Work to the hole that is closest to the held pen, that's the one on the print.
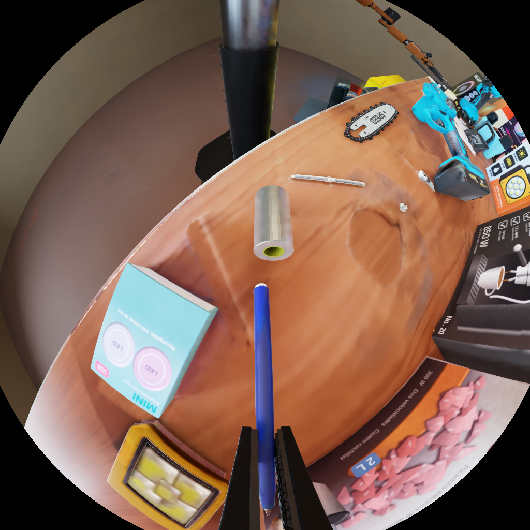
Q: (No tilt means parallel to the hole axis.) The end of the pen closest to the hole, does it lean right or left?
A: It leans left.
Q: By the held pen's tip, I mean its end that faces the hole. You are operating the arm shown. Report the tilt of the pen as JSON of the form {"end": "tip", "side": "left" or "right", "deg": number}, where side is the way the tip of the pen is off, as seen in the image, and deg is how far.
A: {"end": "tip", "side": "left", "deg": 2}
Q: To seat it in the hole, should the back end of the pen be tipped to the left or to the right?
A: left
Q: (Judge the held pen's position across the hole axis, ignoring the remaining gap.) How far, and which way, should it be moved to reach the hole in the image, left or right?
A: 8.5 mm right
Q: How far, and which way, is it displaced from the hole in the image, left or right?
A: 8.5 mm left
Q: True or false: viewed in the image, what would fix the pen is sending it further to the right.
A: True
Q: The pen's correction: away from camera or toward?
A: Away from the camera.
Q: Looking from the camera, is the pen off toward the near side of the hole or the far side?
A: Near side
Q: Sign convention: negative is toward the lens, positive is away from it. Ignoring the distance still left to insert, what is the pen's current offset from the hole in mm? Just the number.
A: -4.0
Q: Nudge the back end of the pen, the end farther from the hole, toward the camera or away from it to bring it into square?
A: Away from it
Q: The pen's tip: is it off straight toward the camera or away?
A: Away, by 7°.
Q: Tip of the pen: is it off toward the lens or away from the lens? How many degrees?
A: Away from the lens, 7°
